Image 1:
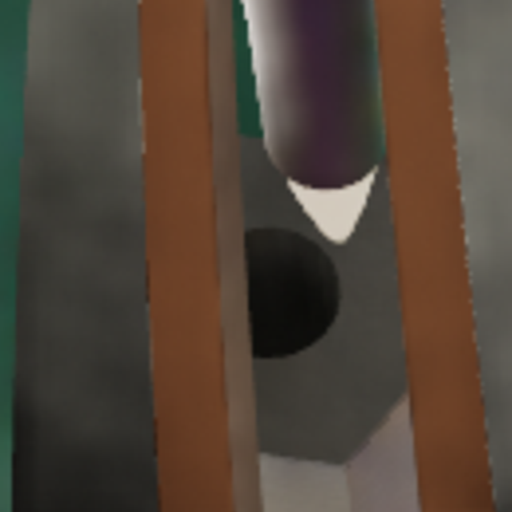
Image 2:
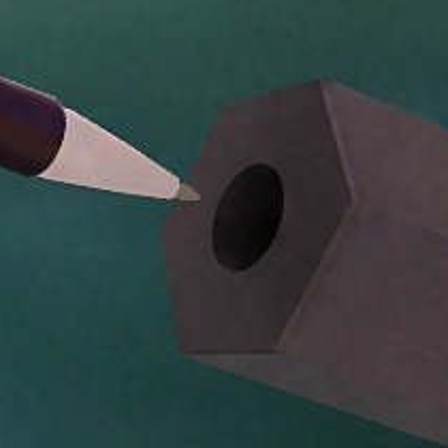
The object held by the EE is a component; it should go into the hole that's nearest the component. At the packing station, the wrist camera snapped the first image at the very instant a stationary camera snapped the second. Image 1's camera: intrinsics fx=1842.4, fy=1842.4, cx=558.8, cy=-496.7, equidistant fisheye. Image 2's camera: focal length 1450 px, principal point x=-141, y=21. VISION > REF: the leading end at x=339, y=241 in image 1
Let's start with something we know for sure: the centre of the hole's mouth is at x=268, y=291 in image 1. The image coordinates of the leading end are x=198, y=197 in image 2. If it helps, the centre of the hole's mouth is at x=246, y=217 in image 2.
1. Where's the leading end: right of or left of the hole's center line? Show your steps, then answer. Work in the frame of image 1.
Leading end at x=339, y=241, hole at x=268, y=291
Gap along the axis ≈ 1.9 mm
Pushed straight in, it lands at x=340, y=250
Its miss has a component of 77.1 px right
Scale that way ≈ 11.81 px/mm
Offset = 77.1 / 11.81 = 6.5 mm
So: right

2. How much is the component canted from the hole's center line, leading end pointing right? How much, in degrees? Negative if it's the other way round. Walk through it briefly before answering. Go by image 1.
Leading end at x=339, y=241
30 mm back along its center line: x=319, y=80
If it were straight, that would be at x=323, y=78
The difference has a component of 4.4 px left
At about 14.18 px/mm, that's 4.4 / 14.18 = 0.3 mm
Its rear end leans asin(0.3 / 30) = 1° that way, so its leading end points right
So: 1

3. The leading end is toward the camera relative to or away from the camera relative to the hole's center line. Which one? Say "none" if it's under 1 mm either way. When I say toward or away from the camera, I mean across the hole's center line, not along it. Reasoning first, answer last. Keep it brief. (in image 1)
Image 1: leading end at x=339, y=241, hole at x=268, y=291
Image 2: leading end at x=198, y=197, hole at x=246, y=217
Let g be the gap along the axis, d the offset away from image 1's camera, and s the offset to the right in image 1
s ≈ 6.5 mm
In image 1 it looks 3.2 mm out along the axis: 0.37 g + 0.93 d - 0.05 s = 3.2
In image 2 it looks 5.6 mm out along the axis: 0.84 g + 0.24 d + 0.49 s = 5.6
Solving: g = 2.0 mm, d = 3.0 mm
So: away

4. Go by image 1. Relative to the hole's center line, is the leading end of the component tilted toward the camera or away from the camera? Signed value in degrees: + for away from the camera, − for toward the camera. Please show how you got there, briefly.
If it were straight, the component would be seen about 23° from end-on
It's seen about 23° from end-on
Its rear end leans 23 - 23 = 0°
So: 0
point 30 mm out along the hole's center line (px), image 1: x=238, y=139
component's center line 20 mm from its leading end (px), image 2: x=45, y=139
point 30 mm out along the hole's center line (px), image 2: x=4, y=125
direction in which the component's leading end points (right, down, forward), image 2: [0.89, 0.35, 0.29]
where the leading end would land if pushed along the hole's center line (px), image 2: x=212, y=203

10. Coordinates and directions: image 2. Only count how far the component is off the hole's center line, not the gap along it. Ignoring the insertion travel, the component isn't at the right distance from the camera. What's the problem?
It's too far from the camera.
